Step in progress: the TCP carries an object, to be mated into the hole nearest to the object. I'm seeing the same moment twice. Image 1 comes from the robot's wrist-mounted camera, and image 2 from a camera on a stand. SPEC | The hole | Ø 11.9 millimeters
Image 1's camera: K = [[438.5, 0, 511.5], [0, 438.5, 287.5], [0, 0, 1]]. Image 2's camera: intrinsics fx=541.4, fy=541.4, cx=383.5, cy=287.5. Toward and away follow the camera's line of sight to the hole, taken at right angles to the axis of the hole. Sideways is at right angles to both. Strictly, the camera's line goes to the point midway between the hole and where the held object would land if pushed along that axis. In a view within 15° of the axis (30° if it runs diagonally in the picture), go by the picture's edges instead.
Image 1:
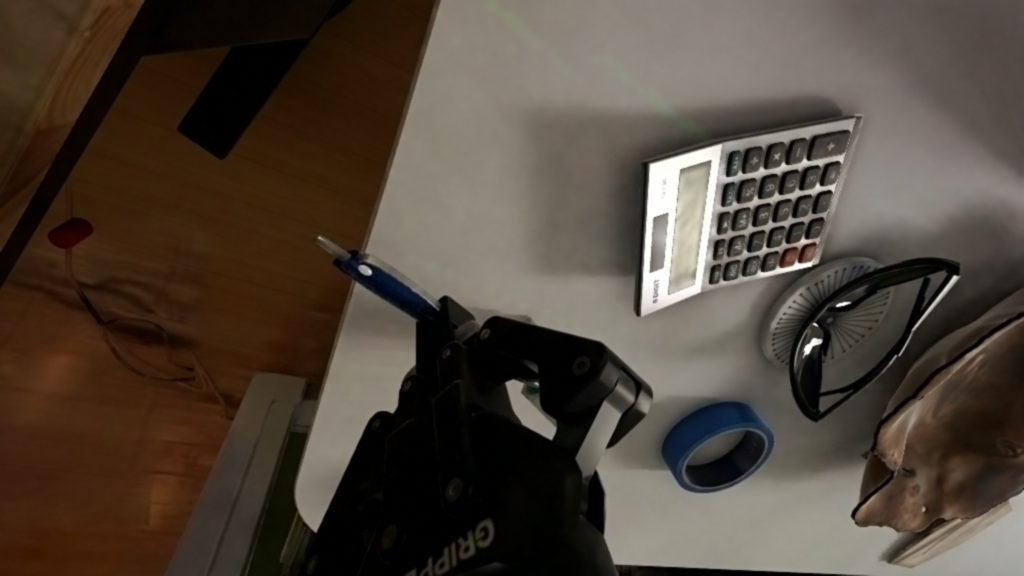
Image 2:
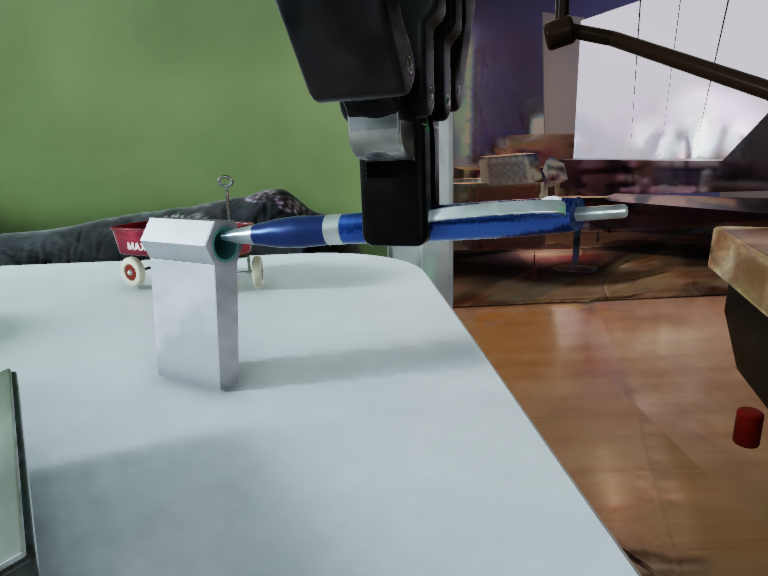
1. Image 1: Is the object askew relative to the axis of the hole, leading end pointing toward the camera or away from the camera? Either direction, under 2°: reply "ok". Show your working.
If it were straight, the object would be seen about 46° from end-on
It's seen about 45° from end-on
Its rear end leans 46 - 45 = 1° toward the camera, so its leading end points away from the camera
Answer: ok
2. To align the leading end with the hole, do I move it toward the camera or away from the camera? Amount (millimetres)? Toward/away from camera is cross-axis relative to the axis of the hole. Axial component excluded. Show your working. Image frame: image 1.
Image 1: leading end at (539, 386), hole at (536, 384)
Image 2: leading end at (222, 236), hole at (225, 244)
Let g be the gap along the axis, d the offset away from image 1's camera, and s the offset to the right in image 1
s ≈ 0.6 mm
In image 1 it looks -2.1 mm out along the axis: 0.73 g + 0.68 d = -2.1
In image 2 it looks -2.7 mm across the axis (down is positive): 0.86 d + 0.51 s = -2.7
Solving: g = 0.4 mm, d = -3.5 mm
Answer: Away, 3.5 mm
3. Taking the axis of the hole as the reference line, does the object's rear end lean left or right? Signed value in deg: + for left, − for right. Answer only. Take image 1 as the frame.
+10
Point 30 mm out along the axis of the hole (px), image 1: (507, 353)
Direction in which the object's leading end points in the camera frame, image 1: [0.64, 0.52, 0.57]
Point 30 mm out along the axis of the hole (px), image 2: (287, 249)
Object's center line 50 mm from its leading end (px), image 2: (341, 229)
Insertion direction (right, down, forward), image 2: [-0.88, -0.10, 0.47]
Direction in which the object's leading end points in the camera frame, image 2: [-0.94, 0.02, 0.35]
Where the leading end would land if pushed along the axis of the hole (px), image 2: (221, 236)
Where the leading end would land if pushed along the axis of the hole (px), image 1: (539, 386)
